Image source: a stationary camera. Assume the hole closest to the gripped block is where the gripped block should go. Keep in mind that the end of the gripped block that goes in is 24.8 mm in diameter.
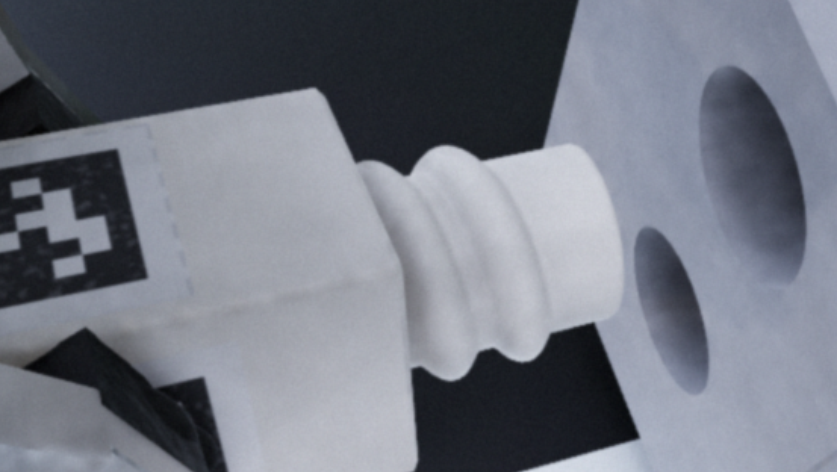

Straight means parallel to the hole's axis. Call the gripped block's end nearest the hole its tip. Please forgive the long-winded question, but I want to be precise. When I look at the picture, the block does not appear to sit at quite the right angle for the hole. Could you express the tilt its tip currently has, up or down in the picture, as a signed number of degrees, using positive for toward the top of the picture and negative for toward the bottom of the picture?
-3°
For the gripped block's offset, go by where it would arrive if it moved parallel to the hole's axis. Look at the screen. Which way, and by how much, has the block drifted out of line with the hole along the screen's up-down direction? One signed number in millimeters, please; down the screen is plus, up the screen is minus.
+1 mm
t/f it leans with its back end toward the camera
true
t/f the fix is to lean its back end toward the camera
false
